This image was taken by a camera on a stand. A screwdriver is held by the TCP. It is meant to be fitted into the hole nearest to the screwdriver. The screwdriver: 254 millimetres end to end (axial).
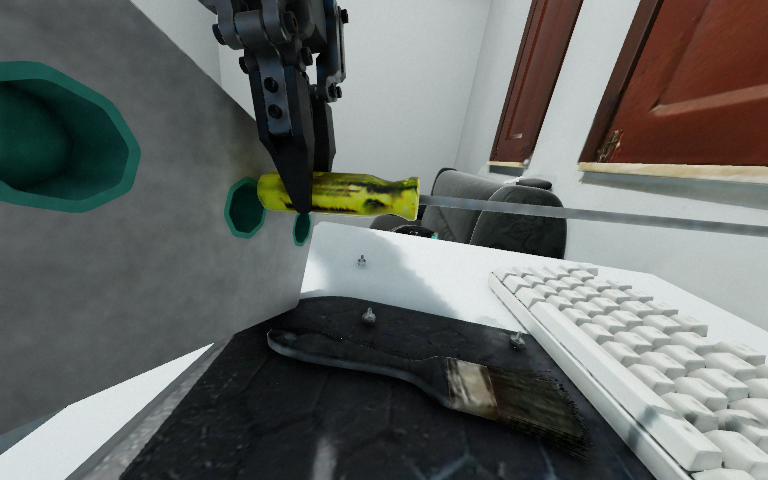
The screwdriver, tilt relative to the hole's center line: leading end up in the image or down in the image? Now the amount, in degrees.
4 degrees down
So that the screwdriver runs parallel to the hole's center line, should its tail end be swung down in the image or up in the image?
Down
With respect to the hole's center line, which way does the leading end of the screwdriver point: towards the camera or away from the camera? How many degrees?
1 degree away
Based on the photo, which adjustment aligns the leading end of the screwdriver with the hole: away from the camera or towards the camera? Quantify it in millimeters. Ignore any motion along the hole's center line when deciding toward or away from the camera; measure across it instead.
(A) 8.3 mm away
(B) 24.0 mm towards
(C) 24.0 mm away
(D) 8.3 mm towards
D
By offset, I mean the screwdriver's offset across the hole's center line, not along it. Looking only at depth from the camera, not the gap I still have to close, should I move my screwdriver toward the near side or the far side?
Toward the near side.
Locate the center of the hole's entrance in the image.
[248, 208]
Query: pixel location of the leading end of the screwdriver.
[265, 190]
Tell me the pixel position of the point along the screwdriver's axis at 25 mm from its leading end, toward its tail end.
[307, 193]
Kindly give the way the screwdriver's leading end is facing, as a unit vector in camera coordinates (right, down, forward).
[-0.99, -0.09, 0.11]
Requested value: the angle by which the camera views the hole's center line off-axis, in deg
54
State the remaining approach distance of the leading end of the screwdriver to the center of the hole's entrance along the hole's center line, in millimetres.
2.7 mm
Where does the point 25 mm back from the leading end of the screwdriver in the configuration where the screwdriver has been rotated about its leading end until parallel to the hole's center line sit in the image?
[307, 197]
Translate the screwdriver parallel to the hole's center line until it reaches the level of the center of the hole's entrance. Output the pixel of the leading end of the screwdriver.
[260, 189]
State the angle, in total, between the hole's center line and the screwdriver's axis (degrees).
5
